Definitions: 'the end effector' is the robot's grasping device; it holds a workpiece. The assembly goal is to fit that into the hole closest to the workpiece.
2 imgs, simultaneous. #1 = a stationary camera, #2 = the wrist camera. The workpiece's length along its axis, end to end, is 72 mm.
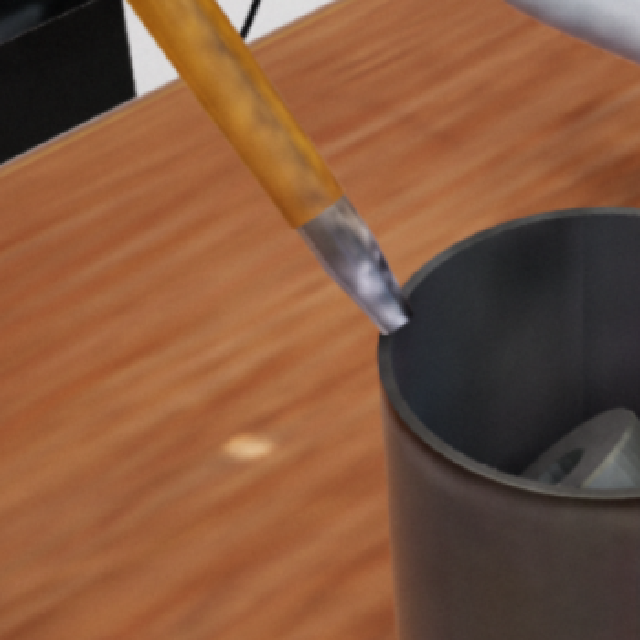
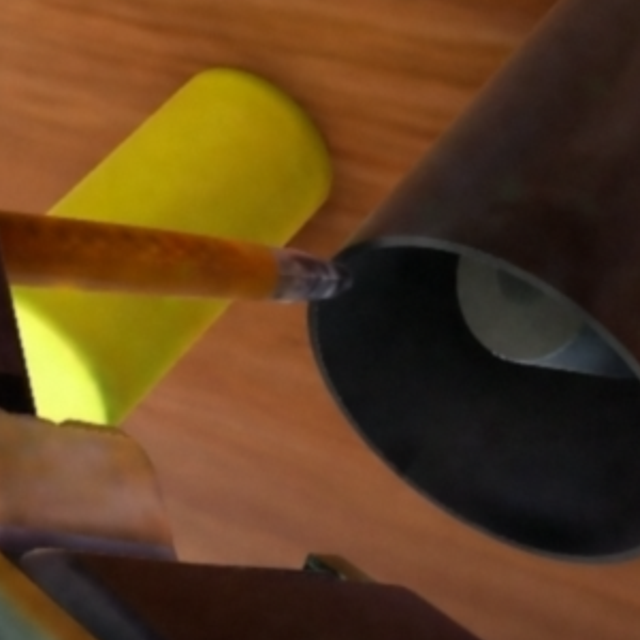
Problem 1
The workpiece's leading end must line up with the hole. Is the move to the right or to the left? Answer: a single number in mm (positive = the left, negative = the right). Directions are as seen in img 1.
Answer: -1.8
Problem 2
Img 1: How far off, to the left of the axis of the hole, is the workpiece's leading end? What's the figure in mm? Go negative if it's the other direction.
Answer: 1.8
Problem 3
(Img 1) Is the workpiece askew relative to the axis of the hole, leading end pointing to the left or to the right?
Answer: Left
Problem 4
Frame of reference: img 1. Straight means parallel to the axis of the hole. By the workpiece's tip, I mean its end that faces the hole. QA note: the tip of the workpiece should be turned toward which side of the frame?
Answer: Right
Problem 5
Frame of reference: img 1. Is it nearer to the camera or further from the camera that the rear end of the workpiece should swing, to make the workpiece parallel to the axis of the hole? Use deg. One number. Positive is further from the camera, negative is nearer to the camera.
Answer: -1
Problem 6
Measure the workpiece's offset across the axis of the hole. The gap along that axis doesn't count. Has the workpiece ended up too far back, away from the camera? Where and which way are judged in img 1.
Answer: No
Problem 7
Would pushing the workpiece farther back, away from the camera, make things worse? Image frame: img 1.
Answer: No
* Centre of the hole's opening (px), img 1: (556, 472)
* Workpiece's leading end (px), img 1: (399, 324)
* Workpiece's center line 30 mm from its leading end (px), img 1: (209, 54)
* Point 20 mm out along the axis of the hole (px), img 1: (421, 320)
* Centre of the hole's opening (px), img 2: (523, 275)
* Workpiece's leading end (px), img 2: (340, 280)
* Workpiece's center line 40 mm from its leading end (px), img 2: (49, 252)
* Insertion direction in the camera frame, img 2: [0.82, 0.20, 0.54]
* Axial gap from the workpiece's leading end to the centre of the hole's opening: 22.2 mm
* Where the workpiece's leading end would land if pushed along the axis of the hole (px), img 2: (482, 306)
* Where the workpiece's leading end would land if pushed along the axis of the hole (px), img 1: (553, 497)
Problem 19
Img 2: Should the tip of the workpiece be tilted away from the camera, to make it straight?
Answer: No
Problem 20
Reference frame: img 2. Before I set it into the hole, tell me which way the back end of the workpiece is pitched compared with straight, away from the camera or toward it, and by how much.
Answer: Toward the camera by 6°
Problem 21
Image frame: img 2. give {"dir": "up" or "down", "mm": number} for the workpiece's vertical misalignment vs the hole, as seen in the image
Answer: {"dir": "down", "mm": 4.2}
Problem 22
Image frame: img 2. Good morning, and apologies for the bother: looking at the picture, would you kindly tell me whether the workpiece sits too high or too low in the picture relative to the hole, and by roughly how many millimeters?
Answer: Too low, by 4.2 mm
